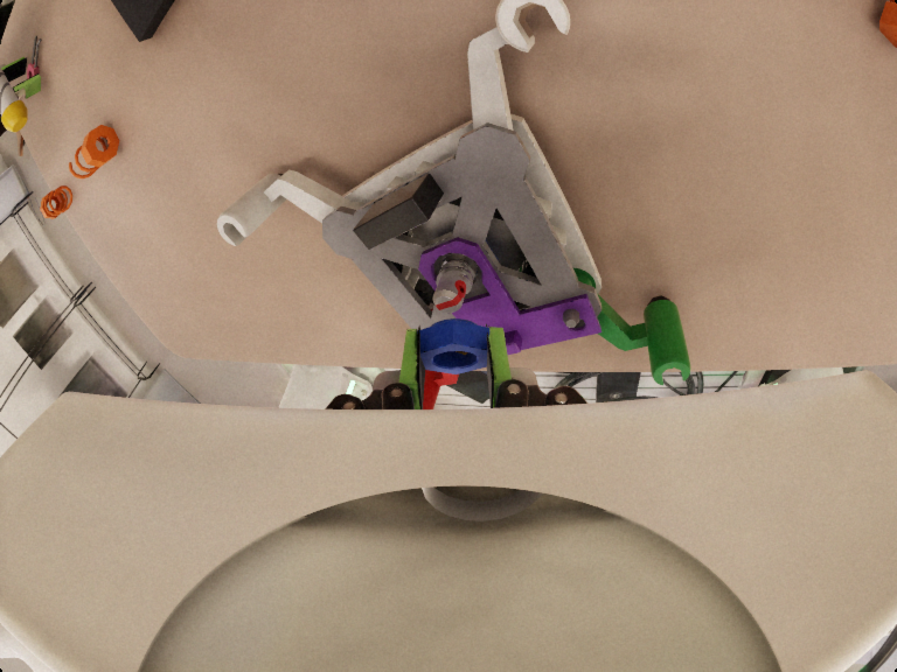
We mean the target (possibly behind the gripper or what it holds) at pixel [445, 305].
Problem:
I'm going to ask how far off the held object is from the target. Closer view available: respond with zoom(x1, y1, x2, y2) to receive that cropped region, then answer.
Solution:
zoom(390, 240, 510, 360)
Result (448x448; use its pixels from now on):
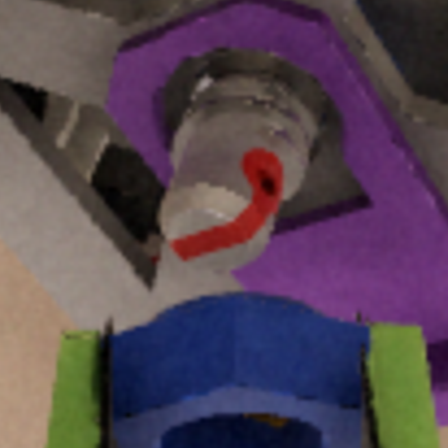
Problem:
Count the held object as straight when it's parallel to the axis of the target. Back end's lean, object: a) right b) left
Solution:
a
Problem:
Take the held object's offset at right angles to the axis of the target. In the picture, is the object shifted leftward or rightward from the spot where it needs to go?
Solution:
It's shifted rightward.
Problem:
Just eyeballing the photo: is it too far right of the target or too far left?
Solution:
It's too far right.
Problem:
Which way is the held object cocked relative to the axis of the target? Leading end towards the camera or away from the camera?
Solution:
Towards
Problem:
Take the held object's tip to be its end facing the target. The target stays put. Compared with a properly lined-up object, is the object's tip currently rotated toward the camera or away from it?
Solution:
The tip is rotated 12° toward the camera.
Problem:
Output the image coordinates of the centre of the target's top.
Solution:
[207, 241]
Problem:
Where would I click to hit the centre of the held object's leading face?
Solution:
[237, 337]
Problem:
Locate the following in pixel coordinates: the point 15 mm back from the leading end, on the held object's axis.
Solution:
[241, 441]
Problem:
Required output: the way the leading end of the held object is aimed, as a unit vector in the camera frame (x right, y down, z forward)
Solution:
[-0.02, -0.90, 0.44]
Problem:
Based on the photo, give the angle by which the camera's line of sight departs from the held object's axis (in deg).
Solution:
63°
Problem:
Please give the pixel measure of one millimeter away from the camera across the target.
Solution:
4.9
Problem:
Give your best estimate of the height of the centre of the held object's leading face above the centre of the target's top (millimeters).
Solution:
15.4 mm
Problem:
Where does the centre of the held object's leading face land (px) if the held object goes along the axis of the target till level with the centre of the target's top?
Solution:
[263, 259]
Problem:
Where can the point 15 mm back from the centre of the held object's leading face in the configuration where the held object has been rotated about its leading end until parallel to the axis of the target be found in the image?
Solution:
[210, 423]
